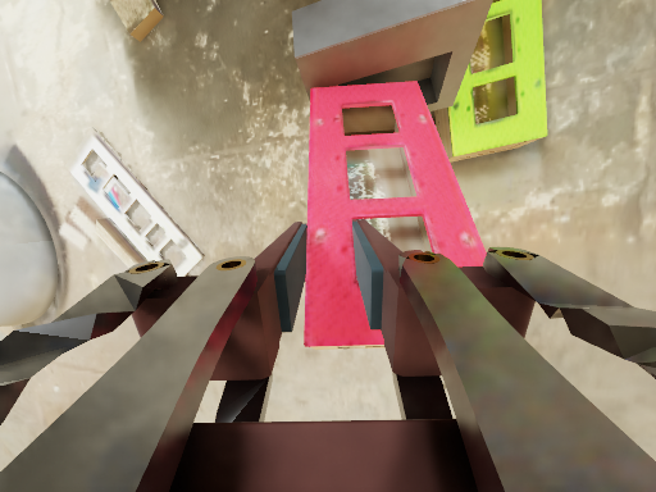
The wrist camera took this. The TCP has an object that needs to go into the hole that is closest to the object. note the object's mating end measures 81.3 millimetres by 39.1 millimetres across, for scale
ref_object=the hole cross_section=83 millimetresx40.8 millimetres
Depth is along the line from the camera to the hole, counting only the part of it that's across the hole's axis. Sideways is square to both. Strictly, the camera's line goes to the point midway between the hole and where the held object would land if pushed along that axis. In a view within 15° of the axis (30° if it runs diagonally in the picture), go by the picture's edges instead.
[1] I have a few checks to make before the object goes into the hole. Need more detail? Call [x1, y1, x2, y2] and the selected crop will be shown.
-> [260, 0, 590, 330]
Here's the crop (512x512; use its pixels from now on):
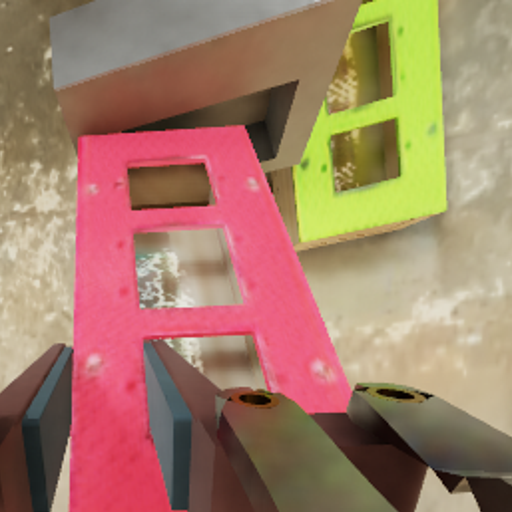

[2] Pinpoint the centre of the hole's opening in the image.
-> (202, 146)

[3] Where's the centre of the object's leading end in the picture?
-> (157, 171)

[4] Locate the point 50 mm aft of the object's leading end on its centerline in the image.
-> (167, 233)

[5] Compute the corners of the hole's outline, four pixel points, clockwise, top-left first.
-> (118, 132), (299, 79), (276, 158), (131, 195)

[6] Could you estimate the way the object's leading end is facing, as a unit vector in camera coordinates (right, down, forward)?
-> [-0.02, -0.89, 0.46]

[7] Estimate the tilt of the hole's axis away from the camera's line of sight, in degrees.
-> 43.0°

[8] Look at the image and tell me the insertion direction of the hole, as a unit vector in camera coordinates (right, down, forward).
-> [-0.09, -0.96, 0.27]

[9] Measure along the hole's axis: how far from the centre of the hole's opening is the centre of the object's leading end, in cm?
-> 0.66 cm

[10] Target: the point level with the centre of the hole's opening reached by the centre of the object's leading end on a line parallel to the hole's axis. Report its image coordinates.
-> (155, 161)

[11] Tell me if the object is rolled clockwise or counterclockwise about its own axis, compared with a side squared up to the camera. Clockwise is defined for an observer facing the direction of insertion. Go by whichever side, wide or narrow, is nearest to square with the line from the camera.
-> clockwise

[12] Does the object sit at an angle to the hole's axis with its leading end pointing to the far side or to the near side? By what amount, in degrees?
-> far side, 12.5°

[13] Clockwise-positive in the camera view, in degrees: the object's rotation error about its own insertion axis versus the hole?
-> 10.7°

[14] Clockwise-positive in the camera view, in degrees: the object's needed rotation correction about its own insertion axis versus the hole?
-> -10.7°

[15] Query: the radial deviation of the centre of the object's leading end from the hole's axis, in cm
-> 2.50 cm
